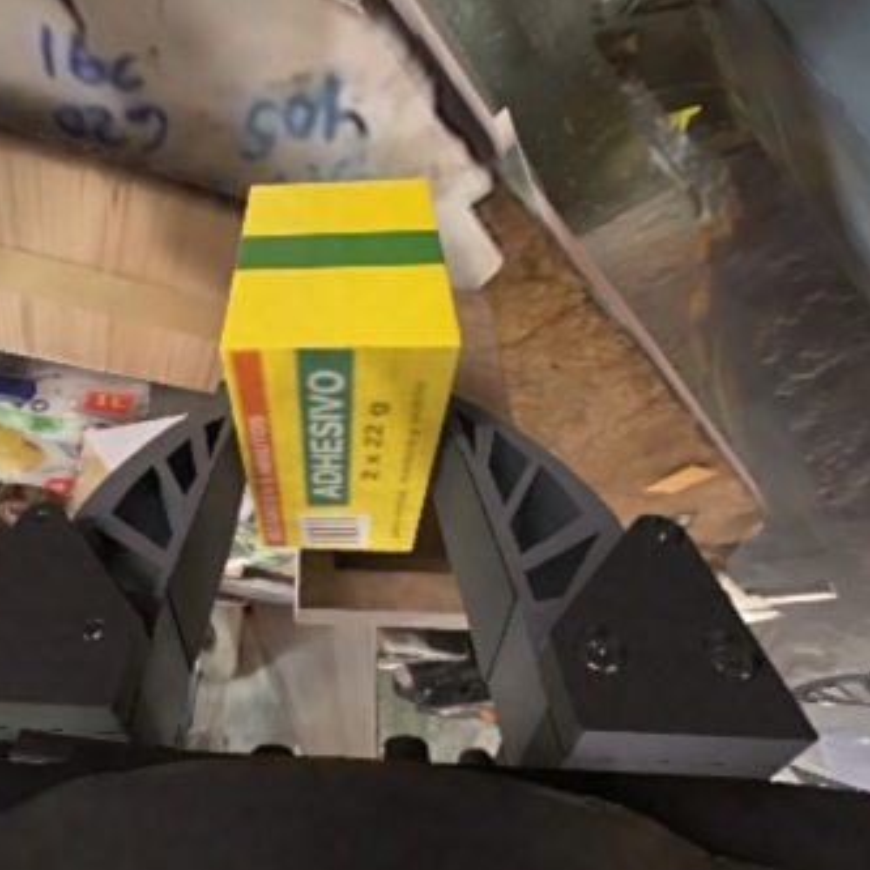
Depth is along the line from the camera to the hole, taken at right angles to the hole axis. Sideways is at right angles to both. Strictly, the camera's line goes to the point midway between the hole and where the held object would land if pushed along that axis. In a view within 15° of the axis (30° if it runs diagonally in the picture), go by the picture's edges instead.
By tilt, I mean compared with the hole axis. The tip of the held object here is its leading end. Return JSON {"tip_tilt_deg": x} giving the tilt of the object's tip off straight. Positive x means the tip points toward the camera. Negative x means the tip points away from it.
{"tip_tilt_deg": 6.1}
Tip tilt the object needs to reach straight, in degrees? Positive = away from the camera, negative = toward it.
+6.1°
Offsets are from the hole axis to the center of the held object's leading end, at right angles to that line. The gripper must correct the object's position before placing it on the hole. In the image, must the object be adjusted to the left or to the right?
To the right
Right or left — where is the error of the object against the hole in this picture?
Left
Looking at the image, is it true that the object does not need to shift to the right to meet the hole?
No
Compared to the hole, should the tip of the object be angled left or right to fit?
Left.
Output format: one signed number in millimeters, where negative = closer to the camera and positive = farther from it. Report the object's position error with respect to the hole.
-10
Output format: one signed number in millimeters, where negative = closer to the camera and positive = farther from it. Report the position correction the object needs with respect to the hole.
10
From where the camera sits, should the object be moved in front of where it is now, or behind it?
behind
